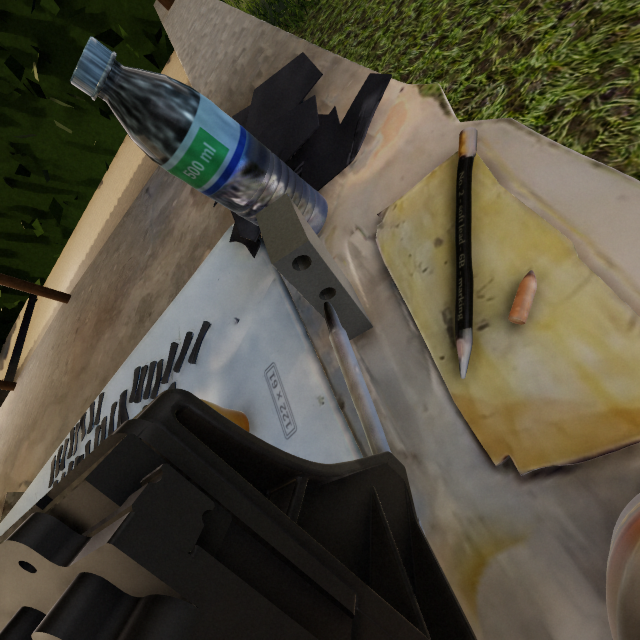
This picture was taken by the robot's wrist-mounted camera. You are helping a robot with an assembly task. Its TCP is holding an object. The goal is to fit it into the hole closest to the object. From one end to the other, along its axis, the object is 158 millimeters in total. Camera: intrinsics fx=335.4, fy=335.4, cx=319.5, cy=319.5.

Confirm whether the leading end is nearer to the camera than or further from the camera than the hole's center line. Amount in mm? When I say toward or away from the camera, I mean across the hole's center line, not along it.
nearer, 2.6 mm
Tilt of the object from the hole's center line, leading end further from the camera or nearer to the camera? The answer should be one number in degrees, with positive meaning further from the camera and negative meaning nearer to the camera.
-4.1
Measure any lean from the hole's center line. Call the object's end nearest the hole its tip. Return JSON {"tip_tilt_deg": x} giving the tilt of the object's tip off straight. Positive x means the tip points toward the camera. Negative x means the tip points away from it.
{"tip_tilt_deg": 4.1}
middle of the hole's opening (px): (327, 293)
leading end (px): (326, 302)
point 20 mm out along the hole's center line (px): (338, 317)
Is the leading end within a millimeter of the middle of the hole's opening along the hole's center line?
no
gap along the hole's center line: 8.4 mm
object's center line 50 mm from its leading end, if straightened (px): (356, 371)
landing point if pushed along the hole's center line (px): (322, 293)
